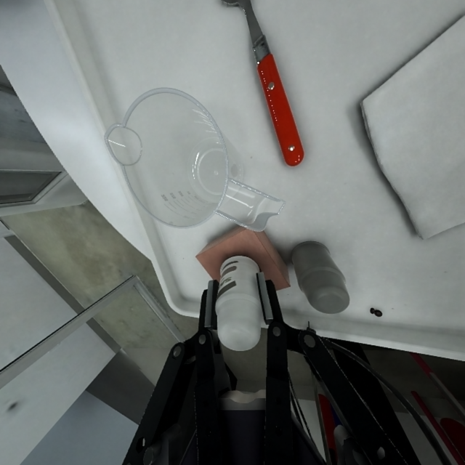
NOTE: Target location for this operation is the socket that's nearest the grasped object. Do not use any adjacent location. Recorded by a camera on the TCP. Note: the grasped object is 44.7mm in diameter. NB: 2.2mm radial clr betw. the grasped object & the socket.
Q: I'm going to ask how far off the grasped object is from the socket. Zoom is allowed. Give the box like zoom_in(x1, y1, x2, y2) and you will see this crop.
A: zoom_in(150, 210, 310, 370)
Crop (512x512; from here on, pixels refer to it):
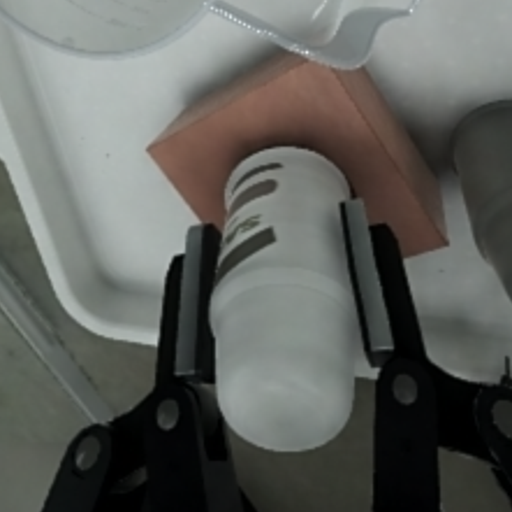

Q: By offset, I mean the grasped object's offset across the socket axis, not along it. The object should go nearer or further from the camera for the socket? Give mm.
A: Further, 7 mm.

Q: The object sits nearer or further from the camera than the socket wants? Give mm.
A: Nearer, 7 mm.

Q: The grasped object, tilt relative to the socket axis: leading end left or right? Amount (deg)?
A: 12 degrees left

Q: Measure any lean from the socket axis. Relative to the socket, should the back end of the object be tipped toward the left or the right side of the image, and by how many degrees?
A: Toward the left side, 12 degrees

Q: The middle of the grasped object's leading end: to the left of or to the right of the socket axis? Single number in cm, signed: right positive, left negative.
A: -0.2

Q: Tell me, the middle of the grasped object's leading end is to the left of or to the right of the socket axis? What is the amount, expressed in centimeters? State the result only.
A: 0.2 cm left
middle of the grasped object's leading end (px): (287, 197)
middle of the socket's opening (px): (292, 201)
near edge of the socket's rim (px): (310, 149)
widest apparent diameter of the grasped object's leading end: 122 px
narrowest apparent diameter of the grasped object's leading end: 99 px
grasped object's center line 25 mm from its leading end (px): (286, 250)
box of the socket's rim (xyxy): [231, 145, 358, 252]
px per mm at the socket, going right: 2.7
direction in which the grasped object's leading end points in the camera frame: [0.06, -0.39, 0.92]
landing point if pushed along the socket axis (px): (291, 186)
